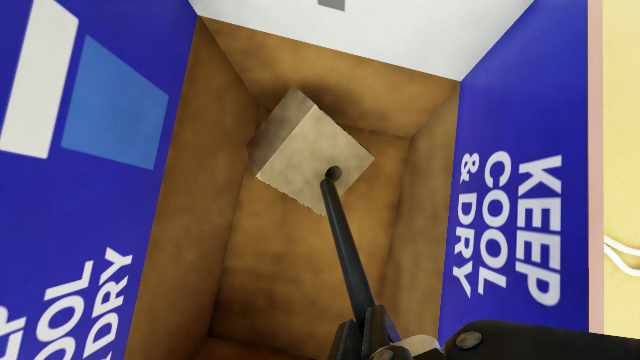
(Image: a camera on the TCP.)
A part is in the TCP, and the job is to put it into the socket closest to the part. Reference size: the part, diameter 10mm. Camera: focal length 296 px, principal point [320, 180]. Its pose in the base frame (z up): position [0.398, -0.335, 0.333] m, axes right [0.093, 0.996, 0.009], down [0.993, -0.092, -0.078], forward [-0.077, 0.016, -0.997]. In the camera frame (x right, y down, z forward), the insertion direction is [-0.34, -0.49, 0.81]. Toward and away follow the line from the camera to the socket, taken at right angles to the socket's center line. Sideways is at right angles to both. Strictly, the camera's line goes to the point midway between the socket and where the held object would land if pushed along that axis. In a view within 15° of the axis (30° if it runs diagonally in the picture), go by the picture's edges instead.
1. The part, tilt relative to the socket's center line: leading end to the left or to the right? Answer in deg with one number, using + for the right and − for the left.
11

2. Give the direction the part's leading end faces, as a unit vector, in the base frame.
[-0.64, -0.09, -0.76]

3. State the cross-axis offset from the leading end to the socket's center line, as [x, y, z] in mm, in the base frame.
[-1.3, 7.8, -1.8]

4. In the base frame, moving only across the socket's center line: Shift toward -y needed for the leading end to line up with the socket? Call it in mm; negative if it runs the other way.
-8

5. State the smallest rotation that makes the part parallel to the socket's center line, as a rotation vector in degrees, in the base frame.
[-8, -3, 7]

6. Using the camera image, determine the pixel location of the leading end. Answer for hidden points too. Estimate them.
[326, 182]

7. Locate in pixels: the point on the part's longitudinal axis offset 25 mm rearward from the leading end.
[333, 207]

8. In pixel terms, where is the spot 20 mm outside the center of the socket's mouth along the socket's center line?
[345, 189]

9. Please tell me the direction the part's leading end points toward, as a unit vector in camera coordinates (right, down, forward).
[-0.16, -0.57, 0.81]

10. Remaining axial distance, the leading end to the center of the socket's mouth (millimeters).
8 mm

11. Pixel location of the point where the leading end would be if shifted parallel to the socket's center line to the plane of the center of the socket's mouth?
[322, 177]
